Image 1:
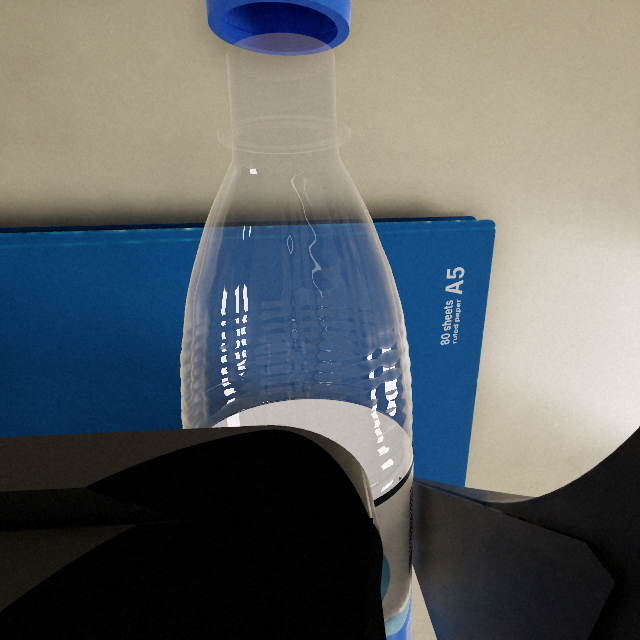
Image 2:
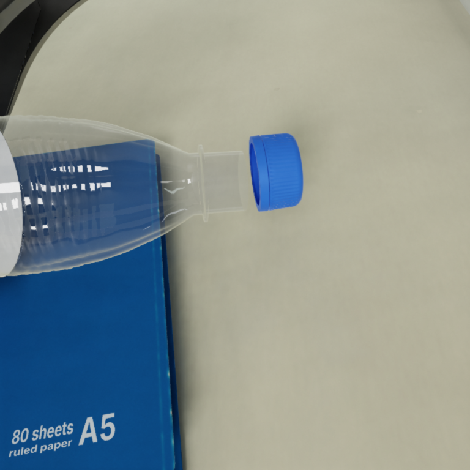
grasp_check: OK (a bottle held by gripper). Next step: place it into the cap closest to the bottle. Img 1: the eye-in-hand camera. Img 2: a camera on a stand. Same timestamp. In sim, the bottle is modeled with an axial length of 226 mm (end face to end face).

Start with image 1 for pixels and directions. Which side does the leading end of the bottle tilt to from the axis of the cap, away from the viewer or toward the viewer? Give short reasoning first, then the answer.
Leading end at (281, 59)
50 mm back along its center line: (292, 273)
If it were straight, that would be at (282, 272)
The difference has a component of 2.6 px toward the viewer
At about 0.63 px/mm, that's 2.6 / 0.63 = 4.1 mm
Its rear end leans asin(4.1 / 50) = 5° that way, so its leading end points away from the viewer
Final answer: Away
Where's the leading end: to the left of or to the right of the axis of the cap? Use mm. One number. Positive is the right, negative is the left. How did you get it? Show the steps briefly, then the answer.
Leading end at (281, 59), cap at (279, 30)
Gap along the axis ≈ 5.2 mm
Pushed straight in, it lands at (281, 34)
Its miss has a component of 1.1 px to the right
Scale that way ≈ 4.42 px/mm
Offset = 1.1 / 4.42 = 0.2 mm
Final answer: 0.2
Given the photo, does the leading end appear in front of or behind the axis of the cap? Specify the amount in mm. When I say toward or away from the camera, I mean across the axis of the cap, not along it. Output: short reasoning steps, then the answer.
Image 1: leading end at (281, 59), cap at (279, 30)
Image 2: leading end at (243, 181), cap at (254, 174)
Let g be the gap along the axis, d the offset away from image 1's camera, and s the offset to the right in image 1
s ≈ 0.3 mm
In image 1 it looks 5.6 mm out along the axis: 0.94 g + 0.34 d = 5.6
In image 2 it looks 2.1 mm across the axis (down is positive): 0.93 d + 0.38 s = 2.1
Solving: g = 5.2 mm, d = 2.1 mm
Final answer: Behind, 2.1 mm
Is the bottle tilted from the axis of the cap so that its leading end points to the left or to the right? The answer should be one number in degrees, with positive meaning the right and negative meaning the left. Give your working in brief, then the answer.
Leading end at (281, 59)
50 mm back along its center line: (292, 273)
If it were straight, that would be at (282, 272)
The difference has a component of 10.1 px to the right
At about 3.79 px/mm, that's 10.1 / 3.79 = 2.7 mm
Its rear end leans asin(2.7 / 50) = 3° that way, so its leading end points to the left
Final answer: -3
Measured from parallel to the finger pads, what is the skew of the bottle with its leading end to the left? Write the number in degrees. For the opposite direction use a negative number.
1
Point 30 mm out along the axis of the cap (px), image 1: (280, 172)
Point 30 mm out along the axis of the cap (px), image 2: (183, 183)
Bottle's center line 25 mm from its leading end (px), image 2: (183, 185)
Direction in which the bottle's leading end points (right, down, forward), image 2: [0.99, -0.09, 0.14]
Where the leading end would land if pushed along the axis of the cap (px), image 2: (255, 179)
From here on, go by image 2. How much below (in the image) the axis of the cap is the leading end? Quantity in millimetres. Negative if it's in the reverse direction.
2.1
